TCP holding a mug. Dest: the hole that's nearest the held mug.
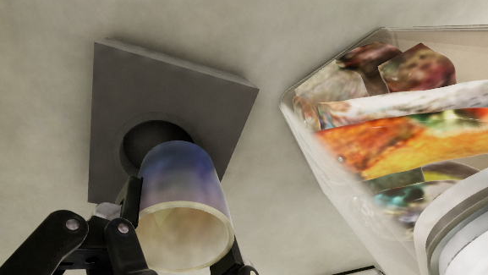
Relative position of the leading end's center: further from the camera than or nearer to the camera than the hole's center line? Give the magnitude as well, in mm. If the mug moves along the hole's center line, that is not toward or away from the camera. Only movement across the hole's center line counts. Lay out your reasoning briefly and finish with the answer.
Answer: Leading end at (177, 170), hole at (158, 157)
Gap along the axis ≈ 8.5 mm
Pushed straight in, it lands at (177, 164)
Its miss has a component of 7.5 px further from the camera
Scale that way ≈ 1.12 px/mm
Offset = 7.5 / 1.12 = 6.7 mm
=> 6.7 mm further
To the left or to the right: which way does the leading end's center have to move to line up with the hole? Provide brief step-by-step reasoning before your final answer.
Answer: Leading end at (177, 170), hole at (158, 157)
Gap along the axis ≈ 8.5 mm
Pushed straight in, it lands at (177, 164)
Its miss has a component of 18.6 px to the right
Scale that way ≈ 1.29 px/mm
Offset = 18.6 / 1.29 = 14.4 mm
=> left
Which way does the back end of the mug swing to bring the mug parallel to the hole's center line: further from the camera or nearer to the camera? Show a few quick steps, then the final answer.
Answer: Leading end at (177, 170)
50 mm back along its center line: (178, 220)
If it were straight, that would be at (180, 216)
The difference has a component of 4.1 px further from the camera
At about 1.24 px/mm, that's 4.1 / 1.24 = 3.3 mm
Its back end leans asin(3.3 / 50) = 4° that way, so its leading end points nearer to the camera
=> nearer
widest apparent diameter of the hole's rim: 78 px
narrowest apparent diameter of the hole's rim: 67 px
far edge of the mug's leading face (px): (176, 196)
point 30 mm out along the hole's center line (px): (157, 179)
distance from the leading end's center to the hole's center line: 15.9 mm
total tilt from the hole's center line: 4°
